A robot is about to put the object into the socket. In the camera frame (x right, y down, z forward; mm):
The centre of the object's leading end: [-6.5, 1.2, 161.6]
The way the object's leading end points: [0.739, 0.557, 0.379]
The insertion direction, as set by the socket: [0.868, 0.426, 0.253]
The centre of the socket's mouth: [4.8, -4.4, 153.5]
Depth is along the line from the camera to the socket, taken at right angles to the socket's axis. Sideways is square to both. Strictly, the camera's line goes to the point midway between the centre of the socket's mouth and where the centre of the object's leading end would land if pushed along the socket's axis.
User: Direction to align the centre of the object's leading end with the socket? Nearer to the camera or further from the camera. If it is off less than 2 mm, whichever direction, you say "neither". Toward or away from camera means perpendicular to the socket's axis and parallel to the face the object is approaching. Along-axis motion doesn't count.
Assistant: Nearer
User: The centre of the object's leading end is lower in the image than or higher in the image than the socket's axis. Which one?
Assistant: Lower
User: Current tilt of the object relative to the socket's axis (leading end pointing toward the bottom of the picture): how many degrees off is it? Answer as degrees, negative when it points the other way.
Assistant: 10
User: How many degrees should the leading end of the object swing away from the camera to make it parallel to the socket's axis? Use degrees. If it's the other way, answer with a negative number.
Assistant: -8
